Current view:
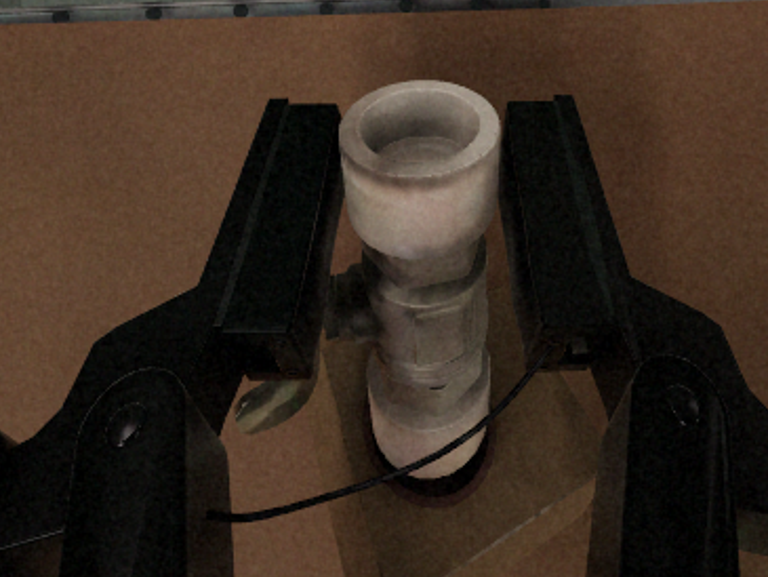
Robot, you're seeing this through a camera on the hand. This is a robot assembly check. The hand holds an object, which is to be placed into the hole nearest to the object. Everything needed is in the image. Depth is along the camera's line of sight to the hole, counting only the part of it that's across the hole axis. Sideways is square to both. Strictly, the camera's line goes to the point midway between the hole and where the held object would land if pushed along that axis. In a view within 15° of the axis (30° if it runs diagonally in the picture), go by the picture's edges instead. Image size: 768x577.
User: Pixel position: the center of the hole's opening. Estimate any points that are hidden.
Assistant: [430, 418]
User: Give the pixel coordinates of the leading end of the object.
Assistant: [430, 407]
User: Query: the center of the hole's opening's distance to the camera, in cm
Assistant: 19.0 cm
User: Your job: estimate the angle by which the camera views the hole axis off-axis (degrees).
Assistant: 30
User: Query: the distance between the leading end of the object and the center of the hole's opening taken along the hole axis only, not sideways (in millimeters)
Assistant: 6.3
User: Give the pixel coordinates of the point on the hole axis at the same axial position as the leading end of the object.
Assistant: [435, 406]
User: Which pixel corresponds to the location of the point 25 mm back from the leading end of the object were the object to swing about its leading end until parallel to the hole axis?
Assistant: [451, 352]
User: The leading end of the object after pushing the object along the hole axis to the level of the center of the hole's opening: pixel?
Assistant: [425, 419]
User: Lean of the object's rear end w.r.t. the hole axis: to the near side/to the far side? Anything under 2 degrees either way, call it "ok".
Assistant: Near side
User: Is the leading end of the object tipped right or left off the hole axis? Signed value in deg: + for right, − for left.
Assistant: 13
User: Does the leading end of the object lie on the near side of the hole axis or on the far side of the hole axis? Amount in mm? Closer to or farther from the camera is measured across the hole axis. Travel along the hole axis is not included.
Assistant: 0.9 mm to the near side
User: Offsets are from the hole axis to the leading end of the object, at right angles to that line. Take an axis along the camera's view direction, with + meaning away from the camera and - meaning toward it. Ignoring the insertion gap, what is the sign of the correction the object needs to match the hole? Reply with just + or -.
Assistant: +
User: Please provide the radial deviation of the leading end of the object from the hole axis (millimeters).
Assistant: 1.6
